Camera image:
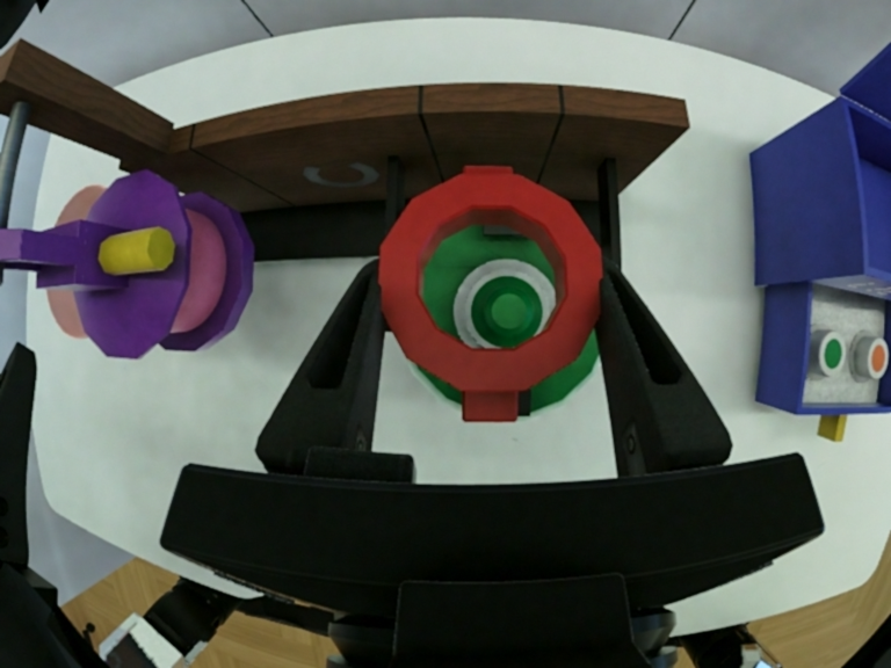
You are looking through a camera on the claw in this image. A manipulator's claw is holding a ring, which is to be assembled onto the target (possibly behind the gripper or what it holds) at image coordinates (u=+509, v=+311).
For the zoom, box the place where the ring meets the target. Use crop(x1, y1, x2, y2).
crop(350, 160, 730, 540)
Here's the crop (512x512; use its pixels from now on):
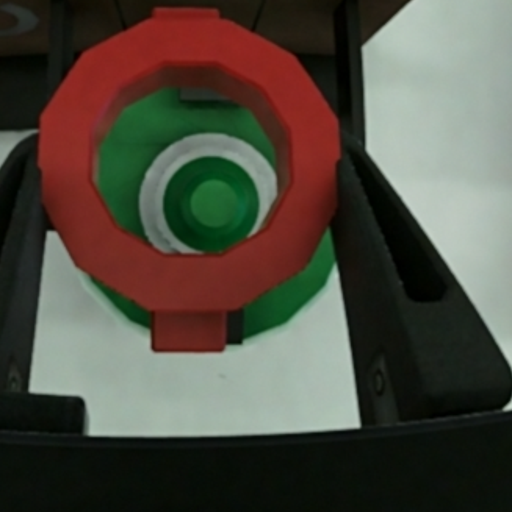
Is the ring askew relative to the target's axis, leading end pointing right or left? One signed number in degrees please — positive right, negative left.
-3.1
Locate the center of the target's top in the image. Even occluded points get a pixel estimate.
(214, 203)
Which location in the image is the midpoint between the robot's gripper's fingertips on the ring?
(188, 146)
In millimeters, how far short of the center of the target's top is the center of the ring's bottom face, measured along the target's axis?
Can't tell exactly from nearly end-on: probably 39 to 57 mm. A look from the side would help.
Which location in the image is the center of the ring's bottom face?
(187, 171)
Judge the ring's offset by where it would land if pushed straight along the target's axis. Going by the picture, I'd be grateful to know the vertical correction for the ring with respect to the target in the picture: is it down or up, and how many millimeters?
Down, 6.6 mm
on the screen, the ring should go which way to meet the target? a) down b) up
a
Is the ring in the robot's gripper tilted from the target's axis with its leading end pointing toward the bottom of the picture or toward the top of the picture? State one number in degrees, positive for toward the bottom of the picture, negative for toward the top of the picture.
10.0
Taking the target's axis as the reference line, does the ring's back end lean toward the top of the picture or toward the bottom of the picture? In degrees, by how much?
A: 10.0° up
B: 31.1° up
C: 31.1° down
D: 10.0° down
A
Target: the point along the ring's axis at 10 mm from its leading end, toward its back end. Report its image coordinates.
(190, 159)
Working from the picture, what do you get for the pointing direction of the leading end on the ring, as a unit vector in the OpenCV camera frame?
[0.04, 0.13, 0.99]
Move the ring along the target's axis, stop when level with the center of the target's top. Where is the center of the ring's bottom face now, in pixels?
(186, 181)
